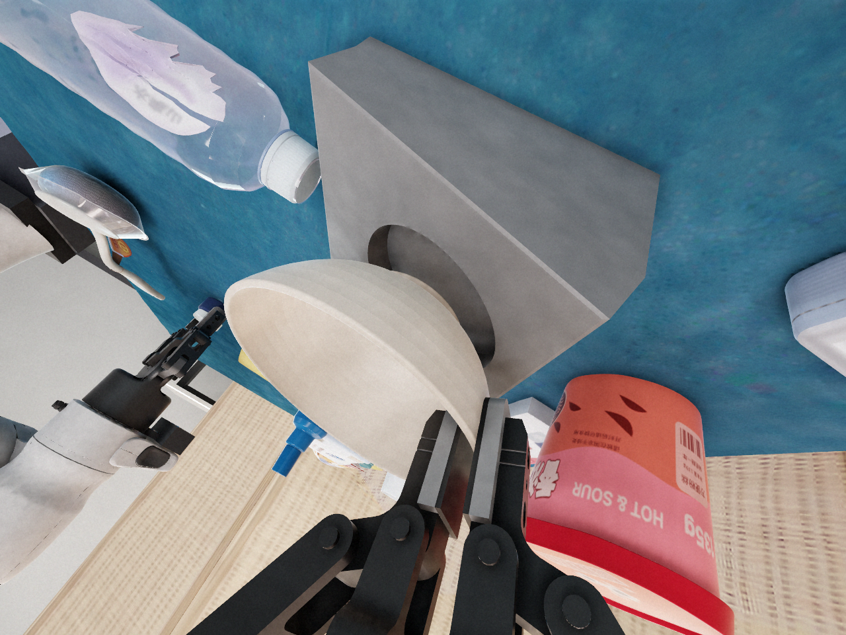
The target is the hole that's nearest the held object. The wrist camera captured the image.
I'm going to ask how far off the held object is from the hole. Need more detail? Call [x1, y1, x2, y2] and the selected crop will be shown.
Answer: [200, 100, 540, 440]
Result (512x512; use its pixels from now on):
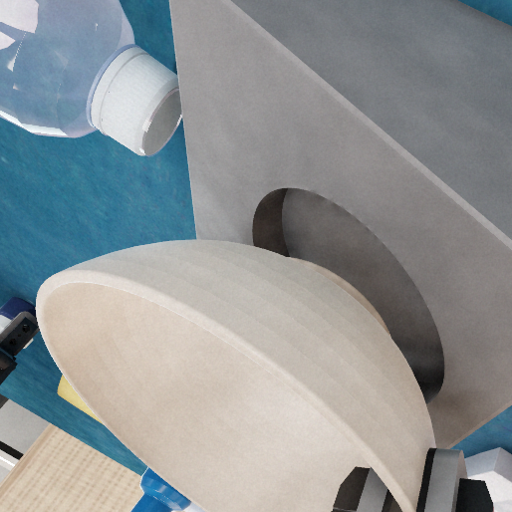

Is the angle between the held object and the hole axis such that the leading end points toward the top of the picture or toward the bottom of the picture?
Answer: Up

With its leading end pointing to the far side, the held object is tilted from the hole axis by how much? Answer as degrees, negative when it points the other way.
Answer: 12

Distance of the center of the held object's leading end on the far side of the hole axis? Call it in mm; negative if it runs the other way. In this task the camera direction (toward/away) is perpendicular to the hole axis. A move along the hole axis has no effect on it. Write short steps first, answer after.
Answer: Leading end at (314, 326), hole at (336, 305)
Gap along the axis ≈ 10.5 mm
Pushed straight in, it lands at (337, 308)
Its miss has a component of 1.2 px to the far side
Scale that way ≈ 1.35 px/mm
Offset = 1.2 / 1.35 = 0.9 mm
=> 0.9

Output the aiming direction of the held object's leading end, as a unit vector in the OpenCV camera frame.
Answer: [0.50, -0.65, 0.58]

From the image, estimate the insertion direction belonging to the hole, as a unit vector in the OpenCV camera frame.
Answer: [0.71, -0.57, 0.42]

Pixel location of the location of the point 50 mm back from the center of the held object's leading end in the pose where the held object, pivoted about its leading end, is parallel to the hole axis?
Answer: (186, 427)

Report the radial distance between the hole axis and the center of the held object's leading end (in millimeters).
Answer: 1.4 mm
